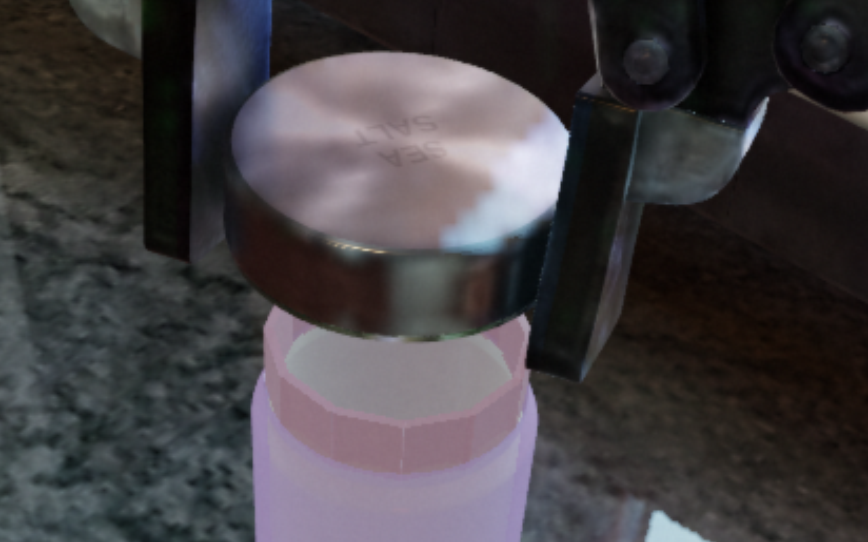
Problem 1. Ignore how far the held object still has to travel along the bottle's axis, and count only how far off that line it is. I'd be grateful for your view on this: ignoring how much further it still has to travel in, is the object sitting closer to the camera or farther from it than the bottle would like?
closer

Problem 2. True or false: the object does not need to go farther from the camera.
False

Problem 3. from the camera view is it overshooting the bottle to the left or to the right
to the left

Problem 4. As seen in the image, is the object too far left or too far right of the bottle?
Too far left

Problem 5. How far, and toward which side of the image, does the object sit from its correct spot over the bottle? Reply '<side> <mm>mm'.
left 1.1mm
